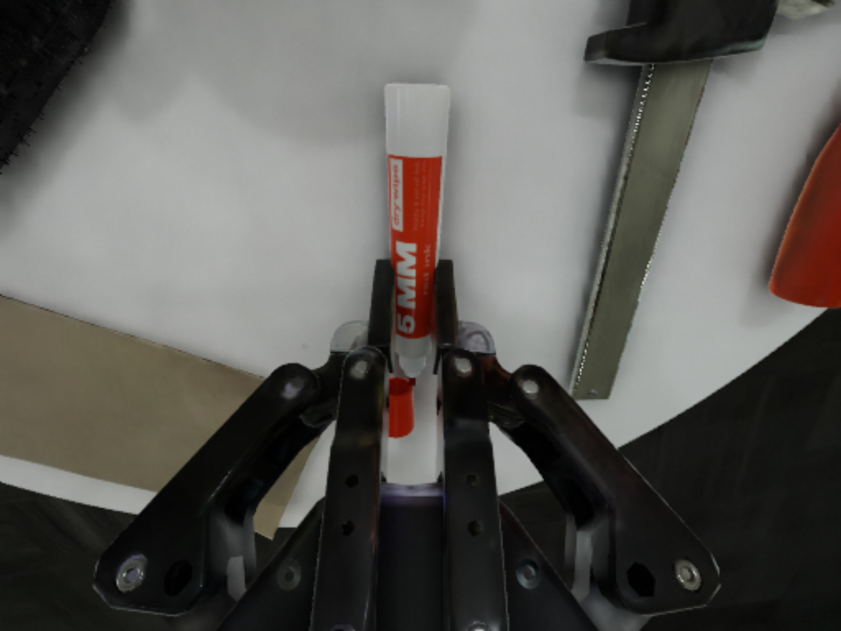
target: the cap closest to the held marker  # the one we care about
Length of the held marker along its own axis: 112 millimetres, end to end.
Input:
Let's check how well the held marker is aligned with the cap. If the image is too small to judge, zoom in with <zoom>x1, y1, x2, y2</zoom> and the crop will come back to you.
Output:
<zoom>330, 300, 500, 470</zoom>
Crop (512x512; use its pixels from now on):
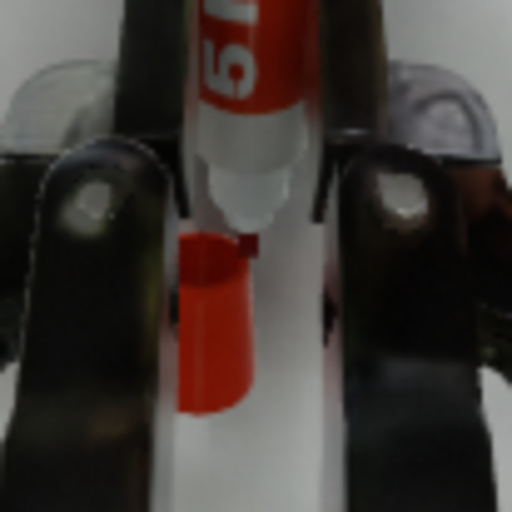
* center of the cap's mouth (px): (201, 260)
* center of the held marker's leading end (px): (248, 249)
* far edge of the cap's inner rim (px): (202, 235)
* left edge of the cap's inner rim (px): (161, 259)
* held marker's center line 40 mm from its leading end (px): (252, 23)
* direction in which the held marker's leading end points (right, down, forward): [-0.03, 0.84, 0.54]
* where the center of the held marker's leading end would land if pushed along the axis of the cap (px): (247, 268)
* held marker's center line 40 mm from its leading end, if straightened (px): (257, 9)
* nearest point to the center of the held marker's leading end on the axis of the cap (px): (201, 242)
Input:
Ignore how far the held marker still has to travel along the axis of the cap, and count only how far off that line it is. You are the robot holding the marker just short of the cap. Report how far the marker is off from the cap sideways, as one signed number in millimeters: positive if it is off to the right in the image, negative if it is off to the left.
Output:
+7.1 mm
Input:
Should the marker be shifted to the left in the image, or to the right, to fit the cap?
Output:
It should be shifted to the left.
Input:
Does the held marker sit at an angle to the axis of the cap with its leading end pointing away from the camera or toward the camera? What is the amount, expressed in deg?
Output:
away, 5°
